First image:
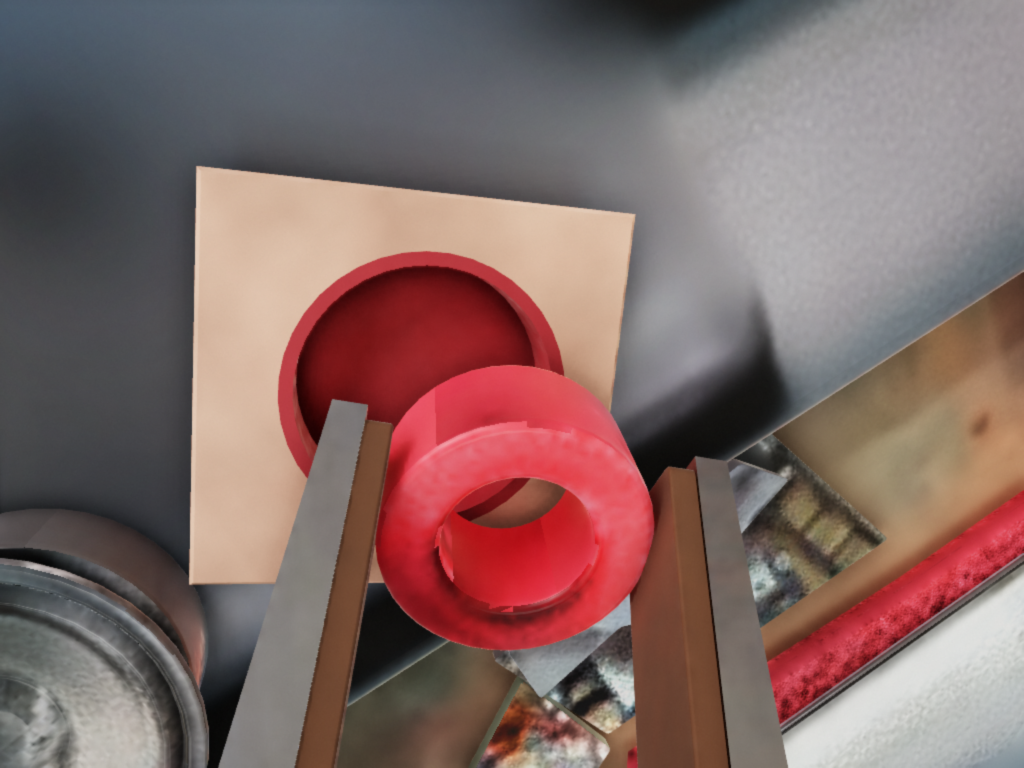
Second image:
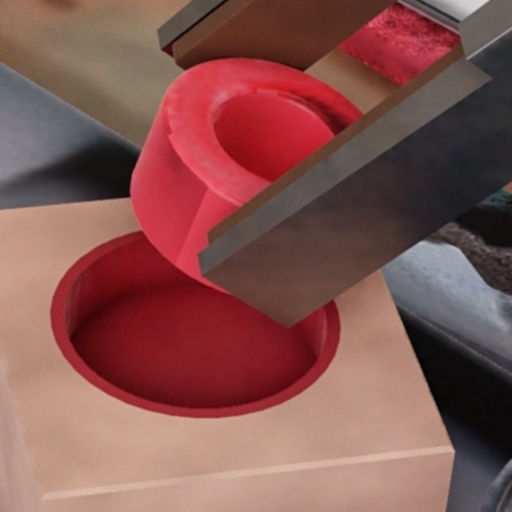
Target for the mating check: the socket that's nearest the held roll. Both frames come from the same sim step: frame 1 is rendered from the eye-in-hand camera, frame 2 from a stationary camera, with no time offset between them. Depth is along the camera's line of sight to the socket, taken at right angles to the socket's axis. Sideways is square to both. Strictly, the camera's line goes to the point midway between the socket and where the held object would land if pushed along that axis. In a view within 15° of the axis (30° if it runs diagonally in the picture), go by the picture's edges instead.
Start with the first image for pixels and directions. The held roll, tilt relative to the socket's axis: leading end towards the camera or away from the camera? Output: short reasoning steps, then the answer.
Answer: If it were straight, the held roll would be seen about 23° from end-on
It's seen about 32° from end-on
Its back end leans 32 - 23 = 9° away from the camera, so its leading end points towards the camera
Answer: Towards
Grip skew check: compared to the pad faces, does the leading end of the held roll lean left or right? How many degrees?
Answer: Left, 3°
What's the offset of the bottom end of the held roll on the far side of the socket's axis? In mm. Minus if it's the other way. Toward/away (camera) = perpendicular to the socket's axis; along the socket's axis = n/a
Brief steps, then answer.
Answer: The first image: leading end at (505, 473), socket at (427, 396)
The second image: leading end at (241, 220), socket at (195, 319)
Let g be the gap along the axis, d the offset away from the first image's camera, and s the offset to the right in the first image
s ≈ 3.7 mm
In the first image it looks 13.2 mm out along the axis: 0.25 g + 0.96 d - 0.07 s = 13.2
In the second image it looks 13.3 mm out along the axis: 0.75 g + 0.51 d + 0.42 s = 13.3
Solving: g = 7.4 mm, d = 12.1 mm
Answer: 12.1
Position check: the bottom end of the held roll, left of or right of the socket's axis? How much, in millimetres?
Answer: Right, 3.7 mm
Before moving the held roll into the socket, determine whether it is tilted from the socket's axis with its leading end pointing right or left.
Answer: Right
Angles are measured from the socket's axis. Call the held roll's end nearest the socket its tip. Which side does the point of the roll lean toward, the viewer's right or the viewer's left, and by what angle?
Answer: The viewer's right, 12°
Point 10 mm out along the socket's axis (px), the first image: (436, 415)
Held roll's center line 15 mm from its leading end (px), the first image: (517, 545)
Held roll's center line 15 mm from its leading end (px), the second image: (277, 138)
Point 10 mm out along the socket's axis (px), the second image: (201, 260)
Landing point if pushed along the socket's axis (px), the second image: (236, 264)
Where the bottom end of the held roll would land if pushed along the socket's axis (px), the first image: (493, 455)
